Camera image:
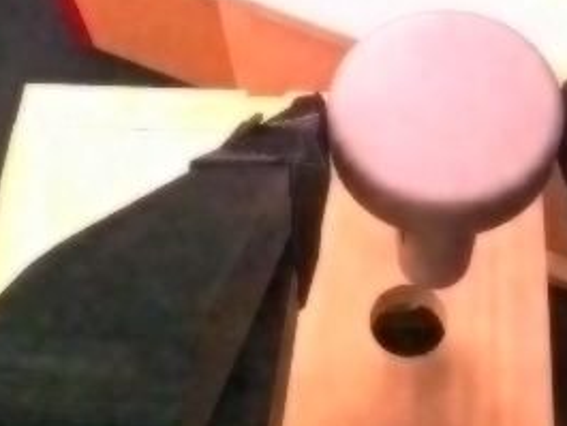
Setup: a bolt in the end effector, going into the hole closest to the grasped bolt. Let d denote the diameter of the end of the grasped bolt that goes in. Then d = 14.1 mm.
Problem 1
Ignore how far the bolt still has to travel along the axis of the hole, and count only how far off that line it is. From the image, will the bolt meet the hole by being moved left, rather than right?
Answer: Yes
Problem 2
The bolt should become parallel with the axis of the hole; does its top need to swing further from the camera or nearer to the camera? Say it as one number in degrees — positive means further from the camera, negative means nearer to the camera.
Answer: -1
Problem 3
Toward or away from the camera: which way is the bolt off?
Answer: Away from the camera
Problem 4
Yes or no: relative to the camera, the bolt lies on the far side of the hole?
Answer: Yes
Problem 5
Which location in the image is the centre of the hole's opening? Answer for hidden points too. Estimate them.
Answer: [408, 320]
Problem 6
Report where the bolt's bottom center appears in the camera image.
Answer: [433, 257]
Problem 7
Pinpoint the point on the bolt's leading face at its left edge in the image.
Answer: [397, 254]
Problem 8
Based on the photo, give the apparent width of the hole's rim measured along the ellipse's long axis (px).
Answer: 78
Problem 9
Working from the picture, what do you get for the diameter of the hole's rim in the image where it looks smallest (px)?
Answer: 72
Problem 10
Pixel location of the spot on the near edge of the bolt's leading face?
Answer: [431, 290]
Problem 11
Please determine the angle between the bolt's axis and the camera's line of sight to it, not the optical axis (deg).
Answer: 23
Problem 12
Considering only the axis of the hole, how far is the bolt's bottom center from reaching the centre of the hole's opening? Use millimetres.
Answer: 26.2 mm
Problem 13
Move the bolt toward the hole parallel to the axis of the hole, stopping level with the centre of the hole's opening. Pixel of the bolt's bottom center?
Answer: [429, 303]
